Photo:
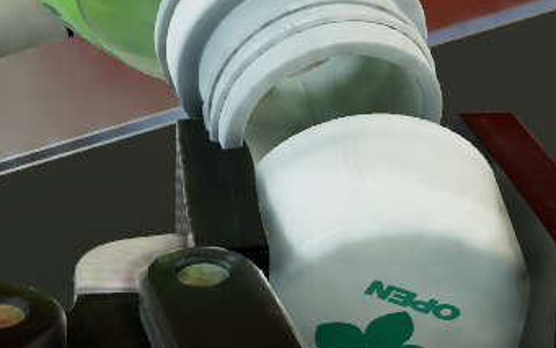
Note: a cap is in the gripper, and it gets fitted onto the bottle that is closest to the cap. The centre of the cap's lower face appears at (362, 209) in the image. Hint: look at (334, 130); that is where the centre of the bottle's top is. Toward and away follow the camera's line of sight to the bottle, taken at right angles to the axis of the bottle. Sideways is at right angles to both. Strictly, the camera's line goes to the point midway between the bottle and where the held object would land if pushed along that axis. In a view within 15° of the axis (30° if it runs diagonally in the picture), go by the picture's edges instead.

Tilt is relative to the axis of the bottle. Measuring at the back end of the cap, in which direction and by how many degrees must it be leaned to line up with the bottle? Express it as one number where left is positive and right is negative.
-7.2°
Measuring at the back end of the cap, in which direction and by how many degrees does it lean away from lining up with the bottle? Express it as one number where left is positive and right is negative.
+7.2°
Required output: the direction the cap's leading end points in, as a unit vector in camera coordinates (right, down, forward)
[0.00, -0.58, 0.82]
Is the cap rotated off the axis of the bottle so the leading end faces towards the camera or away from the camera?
away
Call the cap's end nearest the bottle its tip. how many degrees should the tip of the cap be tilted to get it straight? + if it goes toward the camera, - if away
+4.4°
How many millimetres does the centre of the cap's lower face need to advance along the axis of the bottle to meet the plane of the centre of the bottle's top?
5 mm
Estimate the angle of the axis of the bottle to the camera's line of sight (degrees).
45.8 deg
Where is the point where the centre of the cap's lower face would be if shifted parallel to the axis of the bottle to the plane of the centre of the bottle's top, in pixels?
(349, 179)
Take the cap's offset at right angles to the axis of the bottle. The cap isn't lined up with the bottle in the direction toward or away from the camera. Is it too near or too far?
Too far
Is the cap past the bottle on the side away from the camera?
Yes
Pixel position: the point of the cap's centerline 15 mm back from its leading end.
(387, 311)
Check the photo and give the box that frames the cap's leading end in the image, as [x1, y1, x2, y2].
[230, 107, 495, 301]
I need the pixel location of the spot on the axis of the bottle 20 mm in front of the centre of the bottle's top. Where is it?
(393, 262)
